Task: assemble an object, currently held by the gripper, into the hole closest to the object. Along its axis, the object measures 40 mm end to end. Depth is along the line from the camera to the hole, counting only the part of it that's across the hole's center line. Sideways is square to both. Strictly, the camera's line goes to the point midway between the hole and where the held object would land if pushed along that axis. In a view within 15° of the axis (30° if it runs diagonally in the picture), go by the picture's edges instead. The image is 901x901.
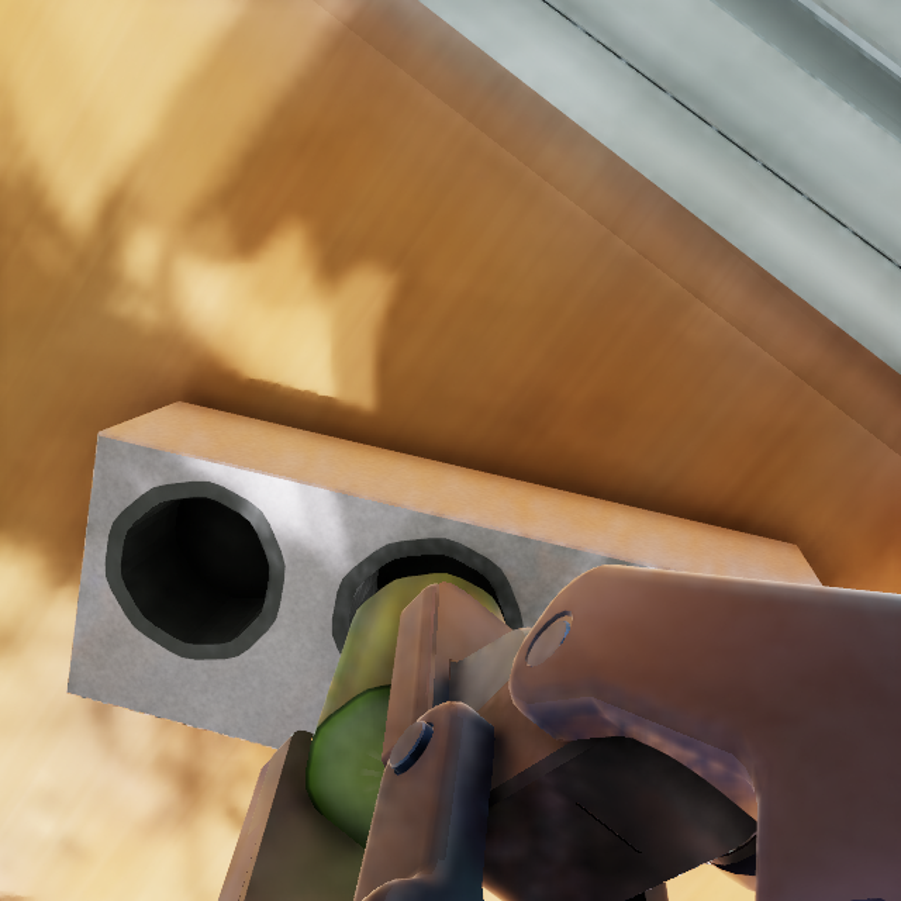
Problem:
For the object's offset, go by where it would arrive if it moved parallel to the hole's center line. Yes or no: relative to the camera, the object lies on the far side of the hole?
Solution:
No

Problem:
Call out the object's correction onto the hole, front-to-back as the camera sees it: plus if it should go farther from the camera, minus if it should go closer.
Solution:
+1 mm

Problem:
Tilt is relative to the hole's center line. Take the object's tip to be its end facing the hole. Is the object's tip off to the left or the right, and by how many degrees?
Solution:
The left, 6°
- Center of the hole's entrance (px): (427, 629)
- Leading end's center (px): (430, 650)
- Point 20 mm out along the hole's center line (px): (406, 678)
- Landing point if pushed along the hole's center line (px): (438, 630)
